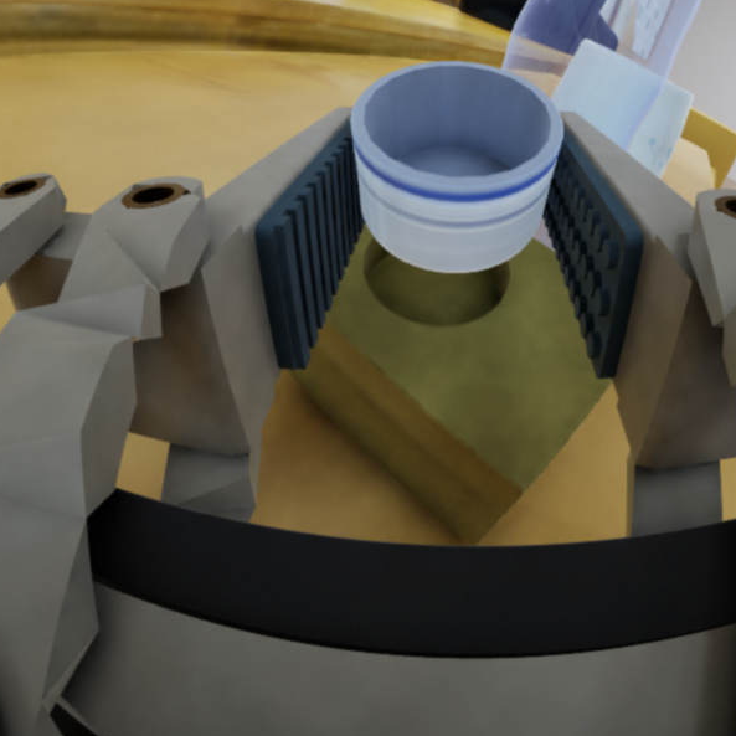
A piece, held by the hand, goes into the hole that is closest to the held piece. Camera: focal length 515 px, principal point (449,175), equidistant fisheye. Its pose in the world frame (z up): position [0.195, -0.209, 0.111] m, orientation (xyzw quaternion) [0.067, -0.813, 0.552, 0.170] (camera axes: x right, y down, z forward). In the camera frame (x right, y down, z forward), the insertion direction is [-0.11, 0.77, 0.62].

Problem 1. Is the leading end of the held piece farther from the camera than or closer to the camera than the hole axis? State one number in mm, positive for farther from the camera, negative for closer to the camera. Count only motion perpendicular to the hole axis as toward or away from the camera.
-14.9
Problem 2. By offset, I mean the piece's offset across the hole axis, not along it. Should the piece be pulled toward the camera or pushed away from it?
pushed
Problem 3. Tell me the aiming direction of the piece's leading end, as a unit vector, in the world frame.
[-0.31, -0.35, -0.88]
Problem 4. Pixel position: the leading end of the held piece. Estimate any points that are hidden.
(451,205)
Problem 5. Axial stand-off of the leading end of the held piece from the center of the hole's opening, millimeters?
34.2 mm
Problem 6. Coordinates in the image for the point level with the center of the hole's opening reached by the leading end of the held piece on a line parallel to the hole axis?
(434,313)
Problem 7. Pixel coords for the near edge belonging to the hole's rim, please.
(427,325)
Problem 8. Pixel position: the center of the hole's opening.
(437,265)
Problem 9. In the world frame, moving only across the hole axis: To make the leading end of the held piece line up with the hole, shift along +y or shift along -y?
-y
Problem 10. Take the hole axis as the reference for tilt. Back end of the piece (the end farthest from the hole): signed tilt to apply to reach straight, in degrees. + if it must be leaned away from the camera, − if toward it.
4°
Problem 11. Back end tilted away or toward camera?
toward
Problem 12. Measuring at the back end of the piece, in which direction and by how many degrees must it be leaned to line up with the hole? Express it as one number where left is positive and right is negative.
-3°
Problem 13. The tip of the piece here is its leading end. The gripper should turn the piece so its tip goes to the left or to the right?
So the tip goes to the left.
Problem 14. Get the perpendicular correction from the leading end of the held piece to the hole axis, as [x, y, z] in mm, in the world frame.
[0.2, -14.3, 4.4]
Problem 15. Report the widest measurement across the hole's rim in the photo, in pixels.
147 px
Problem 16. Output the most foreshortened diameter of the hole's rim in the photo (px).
110 px
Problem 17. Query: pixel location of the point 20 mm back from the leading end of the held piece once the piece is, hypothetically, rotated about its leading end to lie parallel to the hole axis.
(465,113)
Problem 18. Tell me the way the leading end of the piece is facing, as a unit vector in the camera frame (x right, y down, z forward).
[-0.04, 0.74, 0.68]
